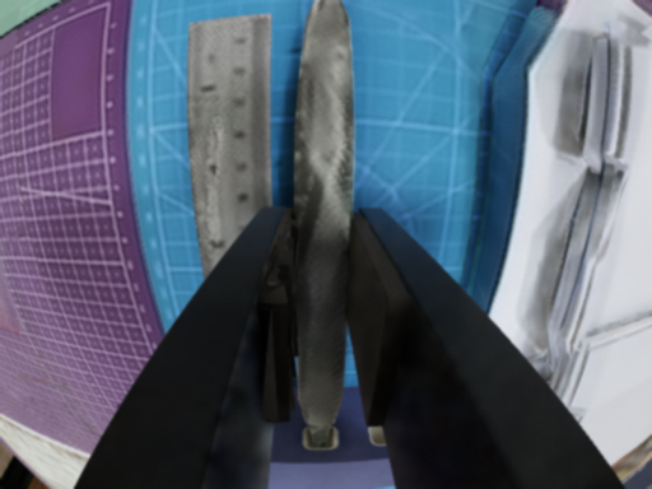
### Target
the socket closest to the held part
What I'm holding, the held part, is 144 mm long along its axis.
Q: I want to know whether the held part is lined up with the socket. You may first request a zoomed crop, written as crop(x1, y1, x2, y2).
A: crop(240, 359, 370, 489)
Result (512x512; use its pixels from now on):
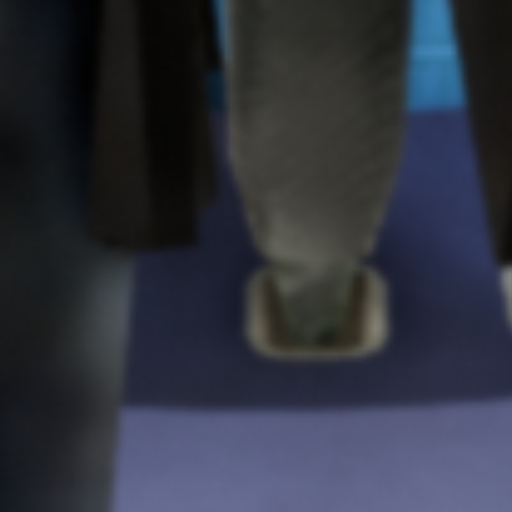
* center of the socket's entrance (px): (316, 309)
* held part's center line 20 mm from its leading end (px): (314, 209)
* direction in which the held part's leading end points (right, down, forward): [-0.02, 0.97, 0.25]
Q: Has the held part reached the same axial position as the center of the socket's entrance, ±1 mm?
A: yes
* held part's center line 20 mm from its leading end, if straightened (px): (313, 231)
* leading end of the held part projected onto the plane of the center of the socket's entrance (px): (313, 346)
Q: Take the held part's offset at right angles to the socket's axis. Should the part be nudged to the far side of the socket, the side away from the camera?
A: Yes
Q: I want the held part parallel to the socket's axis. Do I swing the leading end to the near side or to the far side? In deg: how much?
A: far side, 7°
